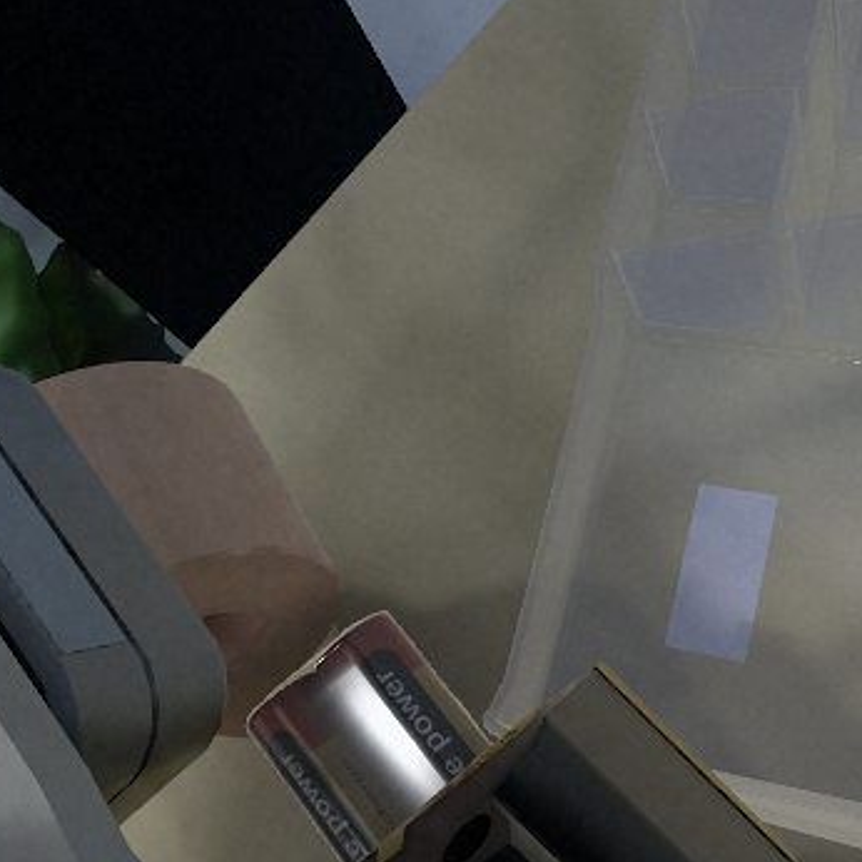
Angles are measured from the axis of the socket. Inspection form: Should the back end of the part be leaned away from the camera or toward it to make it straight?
The back end should be leaned 11.4° toward the camera.
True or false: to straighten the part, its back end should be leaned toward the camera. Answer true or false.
true
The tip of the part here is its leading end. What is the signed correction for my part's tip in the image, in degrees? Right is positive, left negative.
9.3°
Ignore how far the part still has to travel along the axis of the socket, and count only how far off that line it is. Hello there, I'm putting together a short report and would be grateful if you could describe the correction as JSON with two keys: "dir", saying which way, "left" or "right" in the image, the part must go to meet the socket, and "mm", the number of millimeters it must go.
{"dir": "left", "mm": 21.1}
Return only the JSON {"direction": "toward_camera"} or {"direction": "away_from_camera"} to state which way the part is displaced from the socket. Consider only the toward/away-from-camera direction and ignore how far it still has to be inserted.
{"direction": "away_from_camera"}
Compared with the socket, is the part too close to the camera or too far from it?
Too far
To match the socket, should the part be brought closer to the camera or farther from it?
Closer
